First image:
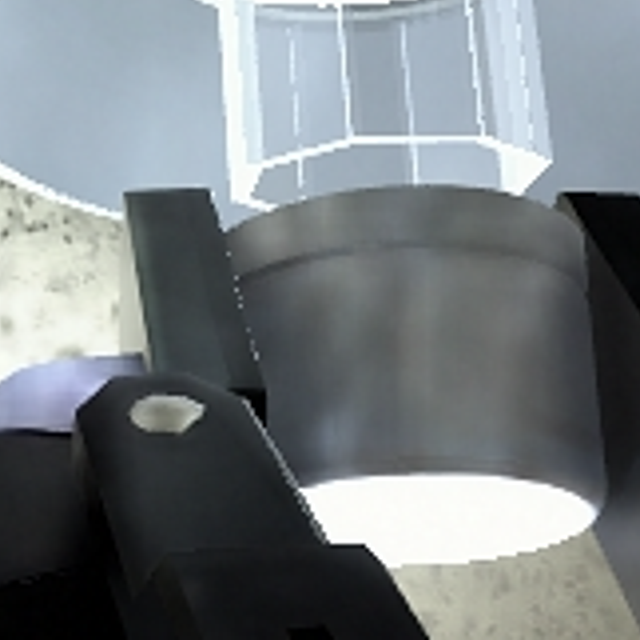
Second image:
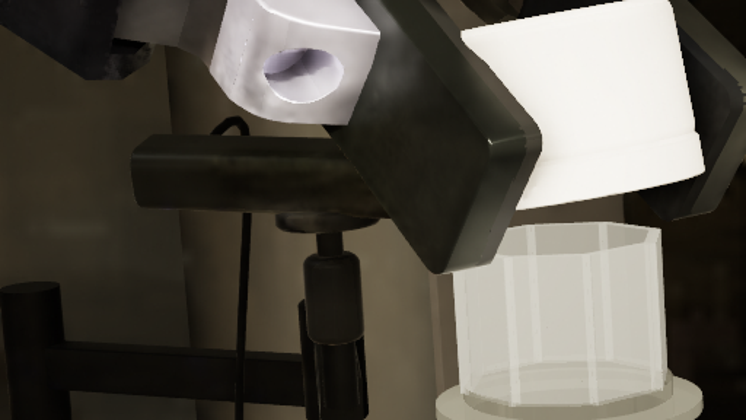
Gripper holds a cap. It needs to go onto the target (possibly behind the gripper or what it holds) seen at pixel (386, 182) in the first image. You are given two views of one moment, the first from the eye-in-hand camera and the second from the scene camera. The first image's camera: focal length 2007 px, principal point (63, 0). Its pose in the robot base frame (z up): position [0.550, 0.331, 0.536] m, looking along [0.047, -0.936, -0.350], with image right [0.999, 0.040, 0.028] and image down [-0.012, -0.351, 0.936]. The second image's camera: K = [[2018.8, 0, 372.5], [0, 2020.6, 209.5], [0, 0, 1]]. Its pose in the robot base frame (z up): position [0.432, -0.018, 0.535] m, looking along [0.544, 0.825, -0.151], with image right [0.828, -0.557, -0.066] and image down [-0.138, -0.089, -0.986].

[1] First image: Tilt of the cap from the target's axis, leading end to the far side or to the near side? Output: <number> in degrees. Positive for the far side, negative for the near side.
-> +9
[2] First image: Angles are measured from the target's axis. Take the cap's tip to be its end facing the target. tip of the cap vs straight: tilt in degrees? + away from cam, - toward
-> +9°
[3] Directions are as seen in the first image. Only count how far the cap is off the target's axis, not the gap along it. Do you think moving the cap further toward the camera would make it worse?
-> No
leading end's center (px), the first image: (388, 259)
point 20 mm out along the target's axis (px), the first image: (408, 430)
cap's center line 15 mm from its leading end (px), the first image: (404, 439)
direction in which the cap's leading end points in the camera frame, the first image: [0.00, -0.87, 0.49]
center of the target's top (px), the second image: (556, 238)
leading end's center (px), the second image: (574, 194)
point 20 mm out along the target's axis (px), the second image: (548, 75)
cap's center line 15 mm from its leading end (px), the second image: (553, 71)
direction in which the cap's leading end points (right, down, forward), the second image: [0.17, 0.98, 0.04]
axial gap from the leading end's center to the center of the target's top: 6 mm
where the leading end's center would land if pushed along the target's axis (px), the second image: (576, 241)
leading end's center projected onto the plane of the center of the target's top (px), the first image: (382, 193)
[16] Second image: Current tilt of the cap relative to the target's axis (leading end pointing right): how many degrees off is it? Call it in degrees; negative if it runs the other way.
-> +7
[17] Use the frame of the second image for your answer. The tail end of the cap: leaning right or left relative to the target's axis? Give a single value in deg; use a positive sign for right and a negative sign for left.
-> -7
